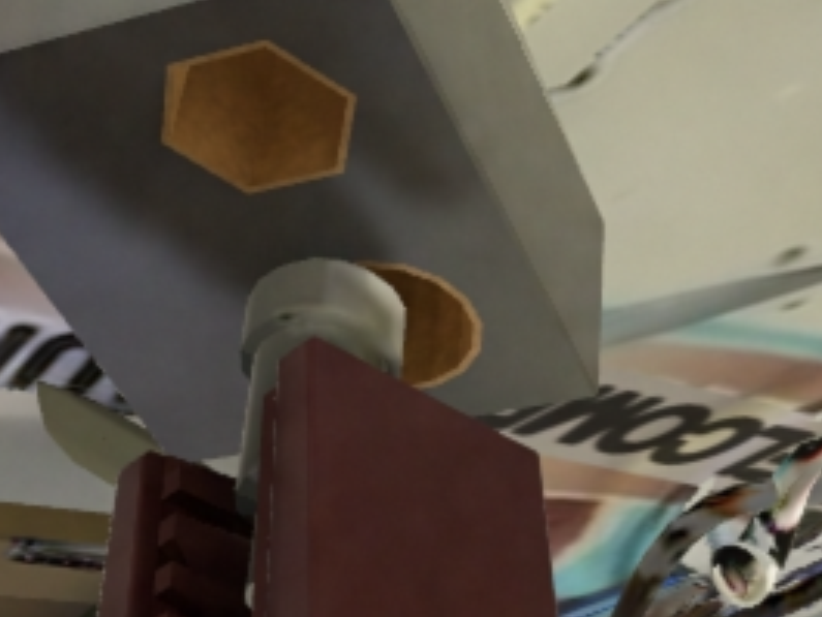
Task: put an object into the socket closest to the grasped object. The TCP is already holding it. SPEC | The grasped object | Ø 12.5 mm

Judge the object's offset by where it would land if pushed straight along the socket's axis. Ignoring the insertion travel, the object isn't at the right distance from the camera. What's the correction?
Move it farther from the camera.

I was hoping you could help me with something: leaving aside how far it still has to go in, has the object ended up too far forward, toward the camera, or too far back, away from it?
forward

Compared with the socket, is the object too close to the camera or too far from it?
Too close

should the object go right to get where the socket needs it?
yes
